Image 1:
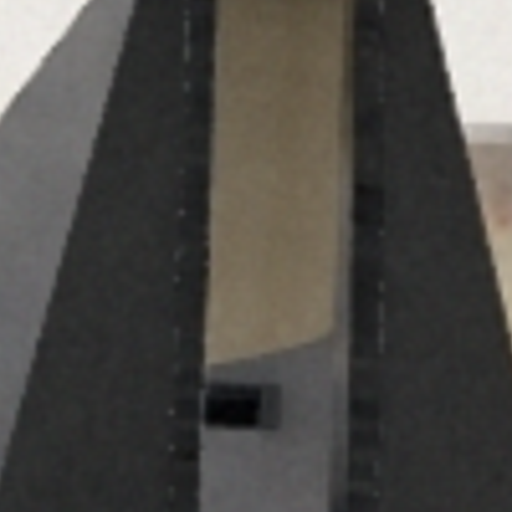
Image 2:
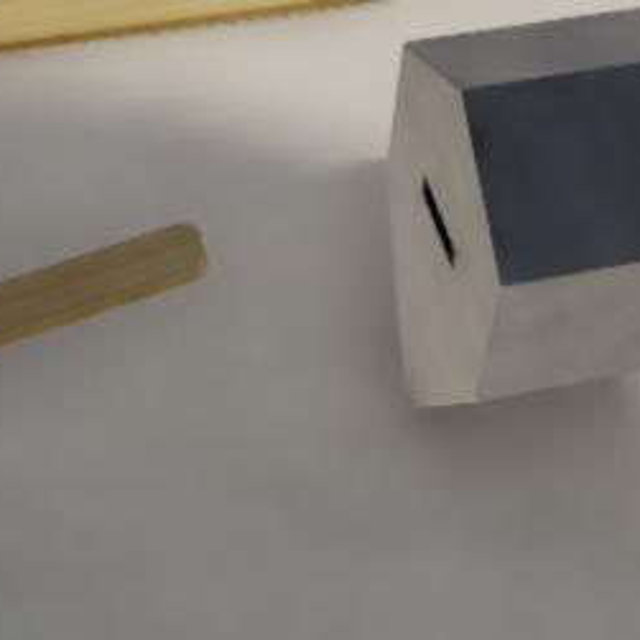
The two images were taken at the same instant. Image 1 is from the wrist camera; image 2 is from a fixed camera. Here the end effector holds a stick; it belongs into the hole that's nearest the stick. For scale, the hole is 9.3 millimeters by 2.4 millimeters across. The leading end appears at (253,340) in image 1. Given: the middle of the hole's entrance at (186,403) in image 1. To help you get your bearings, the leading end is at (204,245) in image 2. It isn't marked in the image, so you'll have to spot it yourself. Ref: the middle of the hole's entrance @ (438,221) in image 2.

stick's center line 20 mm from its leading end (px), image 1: (264,203)
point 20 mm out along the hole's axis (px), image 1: (184,380)
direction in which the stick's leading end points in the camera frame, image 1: [-0.05, 0.46, 0.89]
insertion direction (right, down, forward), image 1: [-0.04, 0.22, 0.97]
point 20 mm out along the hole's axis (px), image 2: (259,252)
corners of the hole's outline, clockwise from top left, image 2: (427,182), (452,247), (450,261), (424,196)
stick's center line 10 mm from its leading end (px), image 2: (115,275)
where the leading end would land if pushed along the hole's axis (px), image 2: (426,208)
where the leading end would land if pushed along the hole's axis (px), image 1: (246,375)
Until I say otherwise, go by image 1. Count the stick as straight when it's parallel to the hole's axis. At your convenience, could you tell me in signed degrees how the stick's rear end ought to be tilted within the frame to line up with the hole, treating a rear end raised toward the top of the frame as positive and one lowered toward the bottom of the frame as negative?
-14°
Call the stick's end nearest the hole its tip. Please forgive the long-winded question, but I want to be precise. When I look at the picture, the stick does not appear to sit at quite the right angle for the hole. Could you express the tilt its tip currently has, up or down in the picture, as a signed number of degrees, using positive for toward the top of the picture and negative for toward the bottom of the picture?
-14°
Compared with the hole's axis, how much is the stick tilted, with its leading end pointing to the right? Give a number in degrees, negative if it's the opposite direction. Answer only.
0
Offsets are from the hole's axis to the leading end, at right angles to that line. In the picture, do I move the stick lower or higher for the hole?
Move it lower in the picture.
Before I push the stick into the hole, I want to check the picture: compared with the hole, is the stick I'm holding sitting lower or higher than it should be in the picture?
higher
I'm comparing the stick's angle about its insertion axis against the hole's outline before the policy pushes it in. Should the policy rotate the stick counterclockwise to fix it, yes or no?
No.
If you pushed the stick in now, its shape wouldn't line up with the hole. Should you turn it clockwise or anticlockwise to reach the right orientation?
Turn it clockwise.
